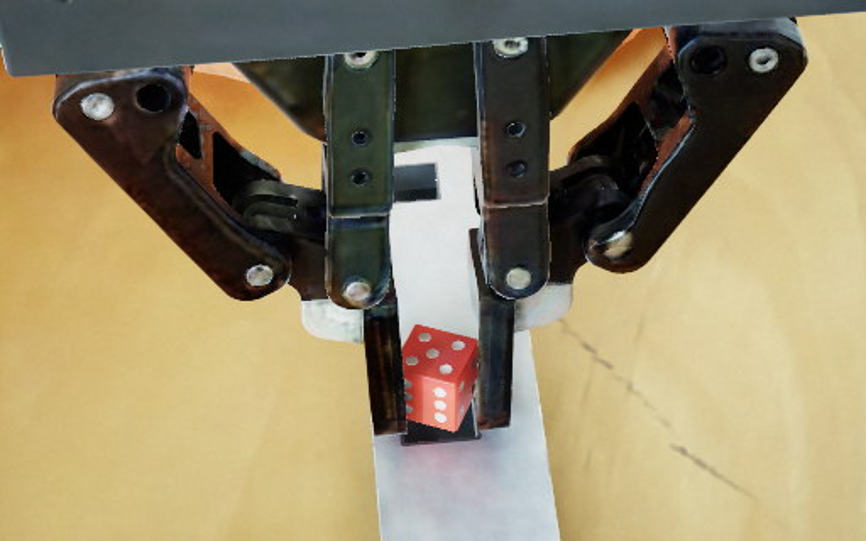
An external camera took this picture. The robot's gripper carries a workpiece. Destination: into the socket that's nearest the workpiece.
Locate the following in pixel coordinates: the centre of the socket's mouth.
[437, 409]
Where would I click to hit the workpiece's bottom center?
[435, 401]
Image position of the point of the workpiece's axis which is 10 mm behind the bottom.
[435, 367]
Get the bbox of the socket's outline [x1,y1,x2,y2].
[398, 377, 477, 443]
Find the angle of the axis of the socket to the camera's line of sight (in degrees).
35
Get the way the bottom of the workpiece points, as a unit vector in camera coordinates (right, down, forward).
[0.01, 0.74, 0.67]
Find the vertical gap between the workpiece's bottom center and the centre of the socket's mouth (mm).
3.1
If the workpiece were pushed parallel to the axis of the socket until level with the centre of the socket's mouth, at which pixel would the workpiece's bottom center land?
[436, 409]
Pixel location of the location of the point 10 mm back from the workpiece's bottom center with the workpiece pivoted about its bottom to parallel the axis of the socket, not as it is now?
[434, 373]
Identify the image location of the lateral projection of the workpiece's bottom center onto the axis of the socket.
[437, 401]
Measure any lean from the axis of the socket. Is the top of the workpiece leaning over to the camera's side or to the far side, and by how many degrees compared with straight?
To the far side, 9 degrees.
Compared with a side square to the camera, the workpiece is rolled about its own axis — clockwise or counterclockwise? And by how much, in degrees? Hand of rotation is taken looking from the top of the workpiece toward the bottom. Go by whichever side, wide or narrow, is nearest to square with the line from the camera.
21 deg clockwise
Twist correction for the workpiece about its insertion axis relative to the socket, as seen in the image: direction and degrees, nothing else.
counterclockwise 25°
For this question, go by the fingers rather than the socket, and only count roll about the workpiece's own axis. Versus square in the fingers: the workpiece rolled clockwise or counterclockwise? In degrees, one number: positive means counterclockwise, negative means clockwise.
-26
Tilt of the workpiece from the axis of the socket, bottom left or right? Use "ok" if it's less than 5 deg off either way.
ok
